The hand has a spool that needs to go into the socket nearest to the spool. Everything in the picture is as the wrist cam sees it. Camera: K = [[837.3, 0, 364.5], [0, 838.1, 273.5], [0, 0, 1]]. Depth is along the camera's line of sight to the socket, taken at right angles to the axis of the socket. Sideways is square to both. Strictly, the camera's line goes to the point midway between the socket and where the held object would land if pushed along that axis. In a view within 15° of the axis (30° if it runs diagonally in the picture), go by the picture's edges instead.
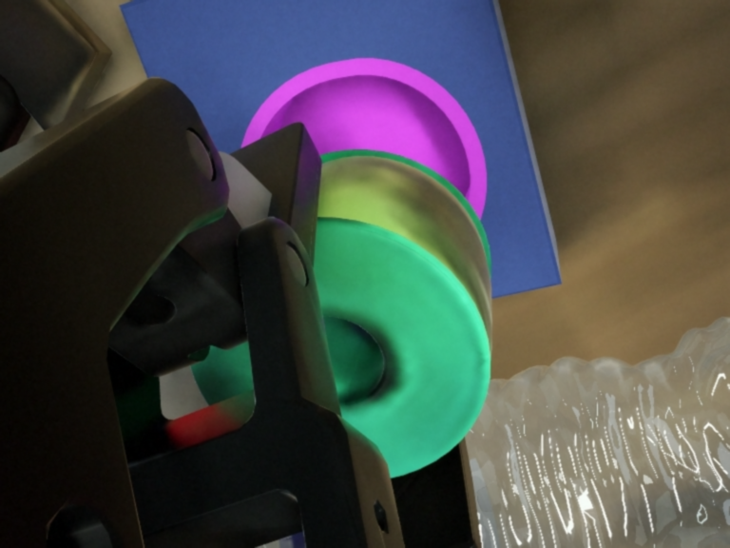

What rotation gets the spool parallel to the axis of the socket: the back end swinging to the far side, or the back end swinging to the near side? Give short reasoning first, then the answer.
If it were straight, the spool would be seen about 25° from end-on
It's seen about 27° from end-on
Its back end leans 27 - 25 = 2° to the far side, so its leading end points to the near side
Answer: near side

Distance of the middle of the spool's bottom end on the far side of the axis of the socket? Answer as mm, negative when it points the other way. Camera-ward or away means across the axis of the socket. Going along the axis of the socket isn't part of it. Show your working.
Leading end at (363, 266), socket at (359, 182)
Gap along the axis ≈ 36.3 mm
Pushed straight in, it lands at (388, 206)
Its miss has a component of 8.9 px to the far side
Scale that way ≈ 4.02 px/mm
Offset = 8.9 / 4.02 = 2.2 mm
Answer: +2.2
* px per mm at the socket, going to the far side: 4.0
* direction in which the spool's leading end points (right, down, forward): [0.16, -0.43, 0.89]
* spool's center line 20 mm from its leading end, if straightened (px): (344, 311)
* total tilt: 2°
